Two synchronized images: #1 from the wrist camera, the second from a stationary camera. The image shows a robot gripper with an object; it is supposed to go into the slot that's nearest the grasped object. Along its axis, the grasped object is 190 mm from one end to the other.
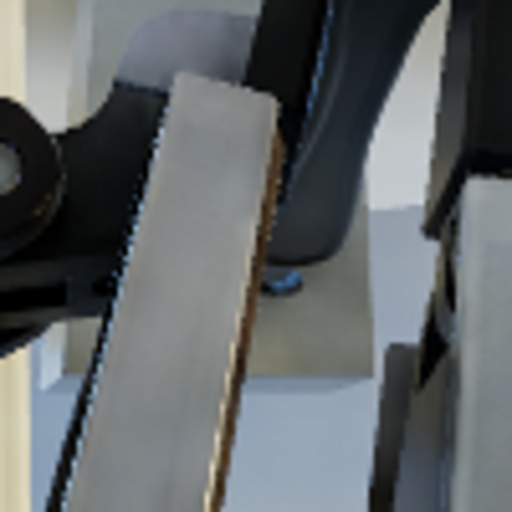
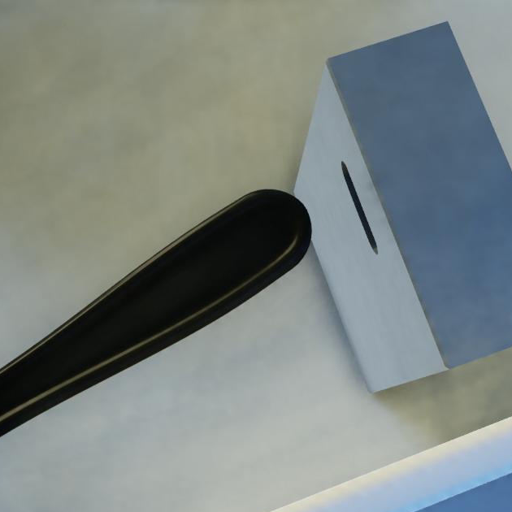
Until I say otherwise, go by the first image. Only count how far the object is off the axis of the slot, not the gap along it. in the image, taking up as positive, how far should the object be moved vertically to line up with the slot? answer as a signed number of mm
-1.9 mm
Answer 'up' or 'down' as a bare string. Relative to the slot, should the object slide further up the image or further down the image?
down
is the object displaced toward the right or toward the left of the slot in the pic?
toward the right
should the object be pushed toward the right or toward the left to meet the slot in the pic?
toward the left
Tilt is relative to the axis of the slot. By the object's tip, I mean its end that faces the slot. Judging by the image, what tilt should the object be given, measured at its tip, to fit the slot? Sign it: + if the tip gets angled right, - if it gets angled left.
-14.4°
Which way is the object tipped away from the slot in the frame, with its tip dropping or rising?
dropping
